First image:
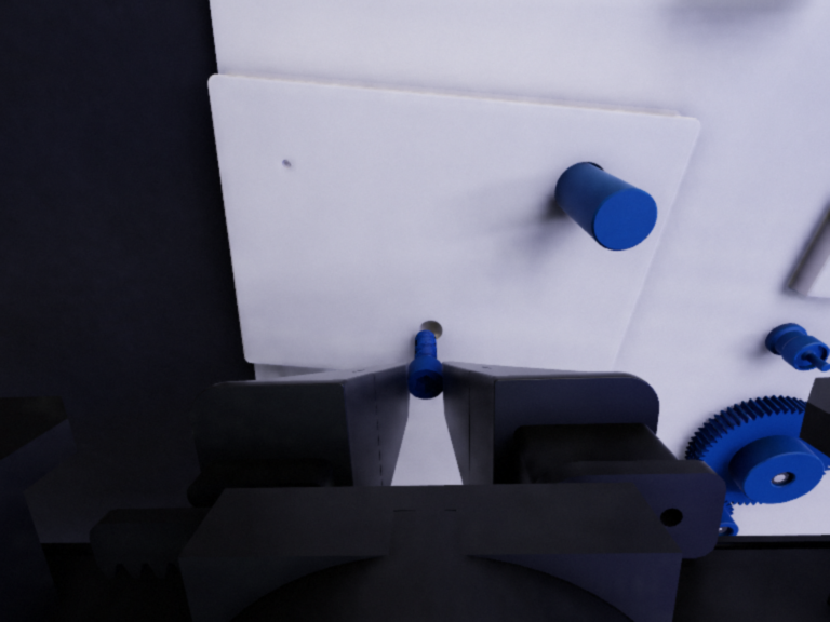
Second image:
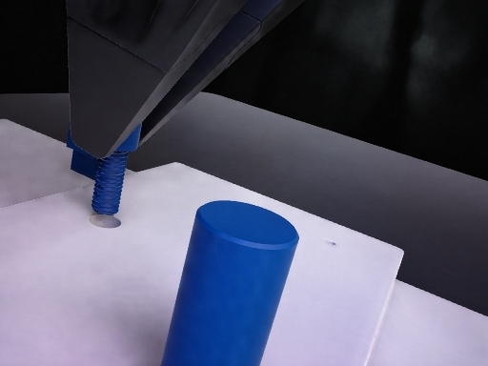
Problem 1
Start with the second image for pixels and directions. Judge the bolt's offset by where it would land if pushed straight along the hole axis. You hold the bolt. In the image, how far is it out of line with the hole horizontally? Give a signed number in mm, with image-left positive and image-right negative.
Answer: +1 mm
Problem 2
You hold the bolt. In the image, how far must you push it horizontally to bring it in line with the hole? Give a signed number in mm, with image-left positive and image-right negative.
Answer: -1 mm
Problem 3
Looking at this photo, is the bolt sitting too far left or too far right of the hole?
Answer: It's sitting too far left.
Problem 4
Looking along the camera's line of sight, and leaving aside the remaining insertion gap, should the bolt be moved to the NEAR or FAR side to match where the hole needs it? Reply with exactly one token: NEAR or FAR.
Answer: NEAR
